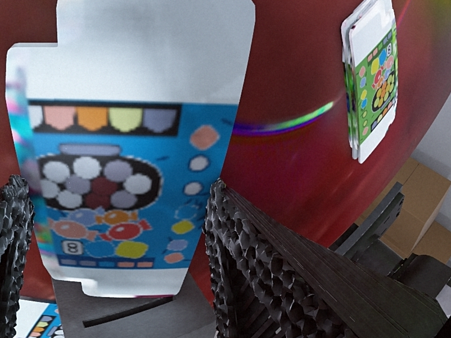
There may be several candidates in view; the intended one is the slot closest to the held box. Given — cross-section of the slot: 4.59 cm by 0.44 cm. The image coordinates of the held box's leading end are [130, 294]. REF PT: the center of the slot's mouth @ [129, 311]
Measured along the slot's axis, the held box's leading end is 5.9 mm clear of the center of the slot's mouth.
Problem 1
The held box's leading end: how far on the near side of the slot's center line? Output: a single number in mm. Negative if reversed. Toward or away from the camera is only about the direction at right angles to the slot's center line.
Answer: -6.3
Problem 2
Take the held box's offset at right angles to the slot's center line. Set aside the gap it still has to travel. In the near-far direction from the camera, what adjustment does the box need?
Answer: Move it nearer the camera.
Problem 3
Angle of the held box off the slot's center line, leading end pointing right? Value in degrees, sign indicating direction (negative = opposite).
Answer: -7
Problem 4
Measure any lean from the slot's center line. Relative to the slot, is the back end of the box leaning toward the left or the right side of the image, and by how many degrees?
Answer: Toward the right side, 7 degrees
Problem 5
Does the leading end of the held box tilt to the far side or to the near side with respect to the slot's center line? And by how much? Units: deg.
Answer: far side, 6°
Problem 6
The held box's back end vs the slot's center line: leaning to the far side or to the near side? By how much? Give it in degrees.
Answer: near side, 6°
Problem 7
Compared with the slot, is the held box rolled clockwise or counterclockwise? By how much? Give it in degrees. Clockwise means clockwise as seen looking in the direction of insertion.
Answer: clockwise, 18°
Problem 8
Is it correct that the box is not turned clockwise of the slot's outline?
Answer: No
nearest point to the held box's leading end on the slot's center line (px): [128, 306]
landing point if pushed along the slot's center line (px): [131, 300]
